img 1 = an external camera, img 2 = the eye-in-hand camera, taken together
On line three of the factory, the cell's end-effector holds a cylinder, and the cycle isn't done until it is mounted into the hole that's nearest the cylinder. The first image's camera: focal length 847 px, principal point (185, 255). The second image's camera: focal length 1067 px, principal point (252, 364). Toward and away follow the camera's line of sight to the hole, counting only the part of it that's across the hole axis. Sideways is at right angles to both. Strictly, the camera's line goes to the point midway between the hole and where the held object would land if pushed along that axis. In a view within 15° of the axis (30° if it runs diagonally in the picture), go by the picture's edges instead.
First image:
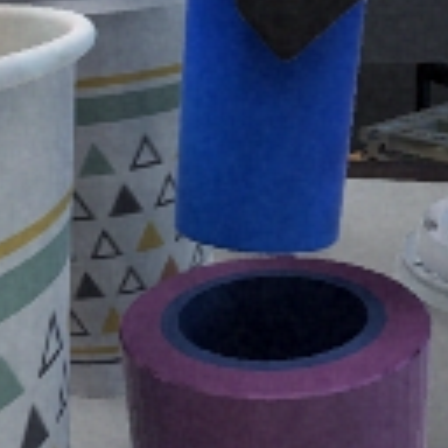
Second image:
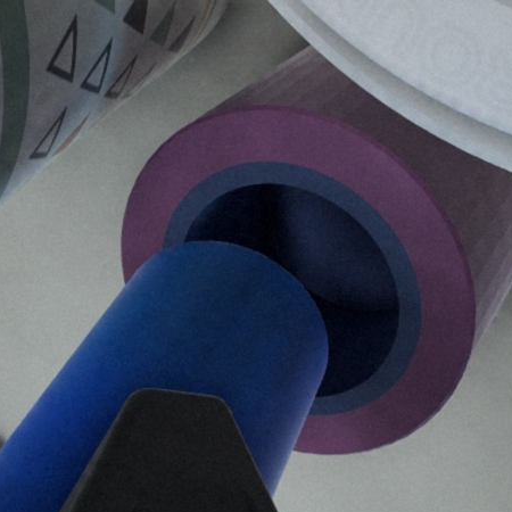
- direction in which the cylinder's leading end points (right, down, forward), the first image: [-0.06, 0.96, 0.29]
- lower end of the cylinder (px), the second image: (224, 334)
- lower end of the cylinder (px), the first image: (255, 231)
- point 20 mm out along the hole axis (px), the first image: (268, 214)
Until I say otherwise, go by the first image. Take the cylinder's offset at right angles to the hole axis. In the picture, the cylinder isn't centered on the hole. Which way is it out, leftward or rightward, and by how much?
Leftward, 2.4 mm
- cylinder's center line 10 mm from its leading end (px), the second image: (201, 374)
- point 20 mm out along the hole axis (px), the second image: (228, 357)
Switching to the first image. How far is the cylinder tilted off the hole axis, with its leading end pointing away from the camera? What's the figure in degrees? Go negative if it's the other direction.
-6
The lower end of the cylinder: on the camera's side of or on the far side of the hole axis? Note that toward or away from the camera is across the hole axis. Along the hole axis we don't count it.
camera's side
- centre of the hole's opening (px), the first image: (271, 314)
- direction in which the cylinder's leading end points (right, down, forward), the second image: [0.27, -0.55, 0.79]
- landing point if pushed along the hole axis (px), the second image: (273, 283)
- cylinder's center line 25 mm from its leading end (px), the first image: (267, 91)
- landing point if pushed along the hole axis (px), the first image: (259, 316)
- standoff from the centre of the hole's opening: 17.2 mm
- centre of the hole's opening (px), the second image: (285, 295)
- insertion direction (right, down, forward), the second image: [0.42, -0.47, 0.78]
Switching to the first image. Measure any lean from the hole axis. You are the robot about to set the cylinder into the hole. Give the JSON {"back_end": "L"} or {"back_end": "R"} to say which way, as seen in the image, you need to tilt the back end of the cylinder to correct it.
{"back_end": "L"}
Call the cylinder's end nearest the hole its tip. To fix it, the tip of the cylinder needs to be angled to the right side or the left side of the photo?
It needs to be angled to the right side.
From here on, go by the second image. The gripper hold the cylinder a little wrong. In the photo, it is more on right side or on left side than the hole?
Left side
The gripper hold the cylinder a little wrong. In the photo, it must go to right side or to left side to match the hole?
Right side
